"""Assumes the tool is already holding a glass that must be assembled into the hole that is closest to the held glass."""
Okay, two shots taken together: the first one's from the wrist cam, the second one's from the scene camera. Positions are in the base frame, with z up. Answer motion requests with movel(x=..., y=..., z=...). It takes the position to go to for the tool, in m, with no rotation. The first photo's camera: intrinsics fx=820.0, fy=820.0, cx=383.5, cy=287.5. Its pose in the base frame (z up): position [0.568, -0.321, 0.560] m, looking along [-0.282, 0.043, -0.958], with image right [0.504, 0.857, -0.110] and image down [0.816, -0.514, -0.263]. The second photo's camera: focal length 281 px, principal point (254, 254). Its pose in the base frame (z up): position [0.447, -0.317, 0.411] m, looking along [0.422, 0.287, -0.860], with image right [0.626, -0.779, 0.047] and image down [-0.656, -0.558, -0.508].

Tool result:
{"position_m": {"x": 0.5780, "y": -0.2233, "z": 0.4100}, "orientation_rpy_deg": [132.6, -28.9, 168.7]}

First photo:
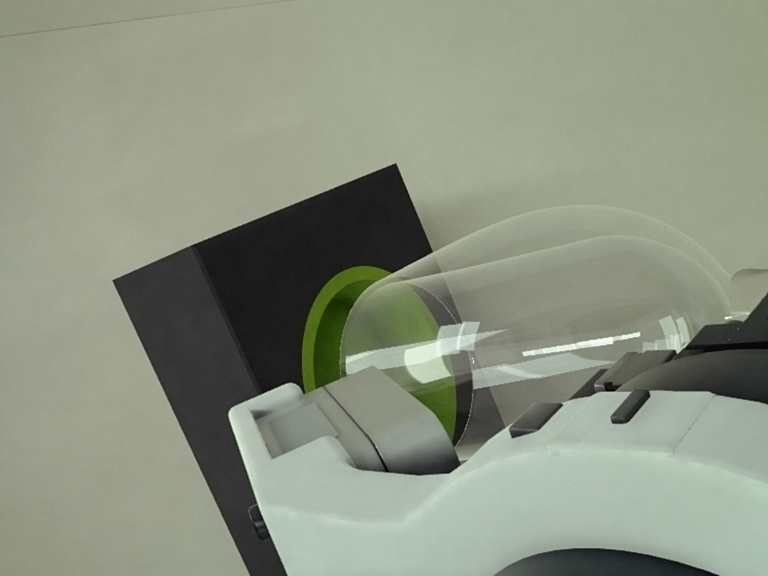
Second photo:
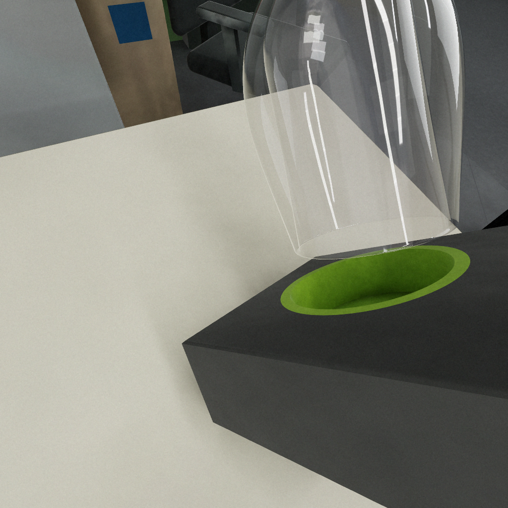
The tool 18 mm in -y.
movel(x=0.5780, y=-0.2413, z=0.4100)
